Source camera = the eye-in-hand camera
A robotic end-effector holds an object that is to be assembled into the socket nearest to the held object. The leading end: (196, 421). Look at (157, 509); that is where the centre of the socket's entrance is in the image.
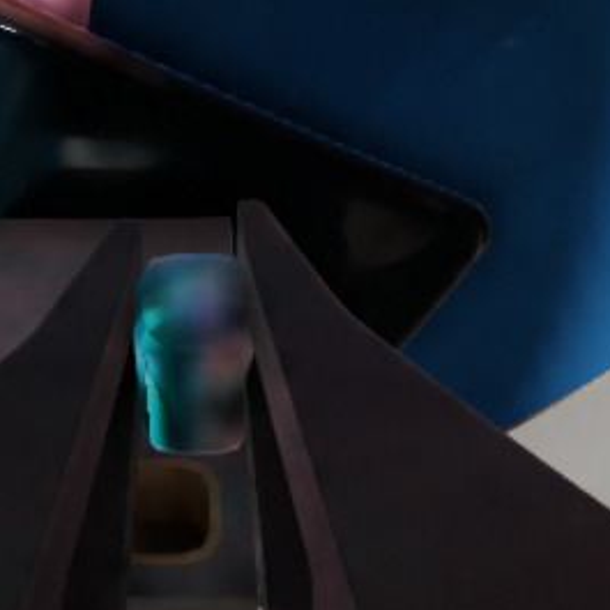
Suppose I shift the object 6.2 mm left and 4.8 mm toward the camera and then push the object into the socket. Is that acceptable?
No. Swing the object's tail end 4° away from the camera, pivoting on its leading end. Then make that move, and guide it straight in.

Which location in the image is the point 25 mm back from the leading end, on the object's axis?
(195, 304)

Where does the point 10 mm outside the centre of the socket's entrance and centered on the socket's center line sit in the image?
(154, 471)

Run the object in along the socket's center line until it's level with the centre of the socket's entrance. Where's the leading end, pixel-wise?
(198, 482)

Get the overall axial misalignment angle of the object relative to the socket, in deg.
4°
